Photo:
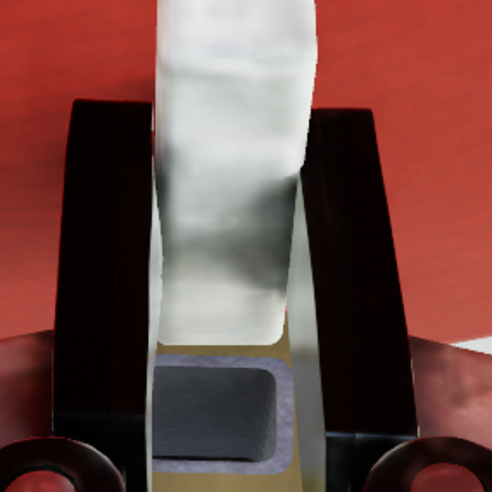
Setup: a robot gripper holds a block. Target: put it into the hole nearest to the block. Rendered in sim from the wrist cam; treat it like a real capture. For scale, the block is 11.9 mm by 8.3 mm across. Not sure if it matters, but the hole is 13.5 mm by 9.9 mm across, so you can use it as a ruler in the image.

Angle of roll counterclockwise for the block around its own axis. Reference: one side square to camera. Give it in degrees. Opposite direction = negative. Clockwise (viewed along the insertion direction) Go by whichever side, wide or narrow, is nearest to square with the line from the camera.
5
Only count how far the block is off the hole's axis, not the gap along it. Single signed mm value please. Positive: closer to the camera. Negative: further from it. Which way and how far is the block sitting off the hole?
-3
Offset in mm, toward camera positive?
-3 mm
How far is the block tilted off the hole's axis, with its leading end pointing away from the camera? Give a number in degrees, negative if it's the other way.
-5
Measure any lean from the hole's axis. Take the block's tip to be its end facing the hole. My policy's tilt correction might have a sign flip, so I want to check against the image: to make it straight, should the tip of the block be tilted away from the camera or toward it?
The tip should be tilted away from the camera.
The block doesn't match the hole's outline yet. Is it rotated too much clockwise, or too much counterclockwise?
It's rotated too much counterclockwise.
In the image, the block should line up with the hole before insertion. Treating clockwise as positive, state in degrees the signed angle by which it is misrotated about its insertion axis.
-2°
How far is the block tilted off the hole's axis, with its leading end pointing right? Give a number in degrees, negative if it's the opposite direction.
1
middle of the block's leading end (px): (217, 310)
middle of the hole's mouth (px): (209, 413)
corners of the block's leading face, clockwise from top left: (152, 271), (279, 270), (282, 350), (153, 351)
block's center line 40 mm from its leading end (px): (233, 70)
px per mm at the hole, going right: 10.0
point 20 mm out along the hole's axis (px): (217, 337)
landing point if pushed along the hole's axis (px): (209, 382)
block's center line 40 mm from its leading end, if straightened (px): (238, 106)
